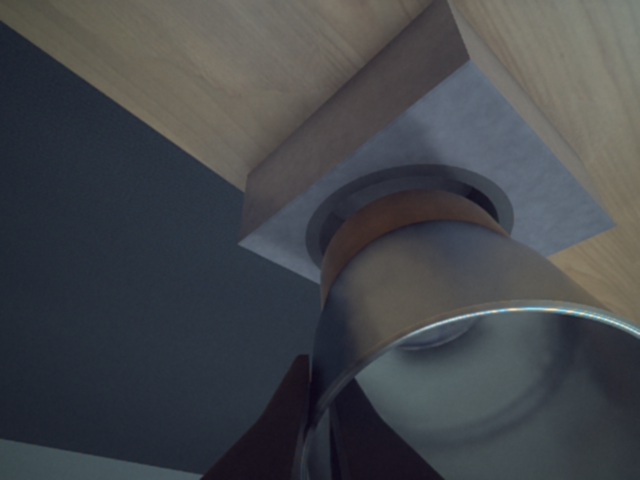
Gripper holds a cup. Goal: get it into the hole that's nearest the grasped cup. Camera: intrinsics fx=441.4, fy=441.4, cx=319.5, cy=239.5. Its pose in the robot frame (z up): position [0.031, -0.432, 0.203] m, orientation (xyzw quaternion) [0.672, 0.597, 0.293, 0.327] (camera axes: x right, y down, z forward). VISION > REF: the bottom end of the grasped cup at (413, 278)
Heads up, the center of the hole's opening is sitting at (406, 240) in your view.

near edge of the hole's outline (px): (396, 178)
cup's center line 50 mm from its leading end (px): (451, 367)
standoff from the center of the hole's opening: 23.1 mm
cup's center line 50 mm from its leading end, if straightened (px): (436, 419)
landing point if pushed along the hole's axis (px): (406, 230)
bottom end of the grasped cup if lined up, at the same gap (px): (414, 287)
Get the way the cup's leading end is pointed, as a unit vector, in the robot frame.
[0.48, -0.06, -0.88]
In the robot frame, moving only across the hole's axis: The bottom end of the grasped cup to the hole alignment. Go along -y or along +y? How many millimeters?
+y, 0.5 mm
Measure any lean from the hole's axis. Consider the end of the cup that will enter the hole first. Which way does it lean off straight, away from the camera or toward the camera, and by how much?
Away from the camera, 28°
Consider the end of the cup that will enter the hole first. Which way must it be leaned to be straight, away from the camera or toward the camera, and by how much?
Toward the camera, 28°
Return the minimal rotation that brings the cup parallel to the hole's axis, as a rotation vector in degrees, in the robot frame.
[3, 29, 0]
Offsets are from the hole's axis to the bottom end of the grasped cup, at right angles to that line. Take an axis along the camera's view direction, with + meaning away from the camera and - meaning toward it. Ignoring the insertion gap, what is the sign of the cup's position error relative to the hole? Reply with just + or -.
-
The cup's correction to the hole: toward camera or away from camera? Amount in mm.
Away from camera, 6.6 mm.
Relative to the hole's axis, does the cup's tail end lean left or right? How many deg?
right, 7°
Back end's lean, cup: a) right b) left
a
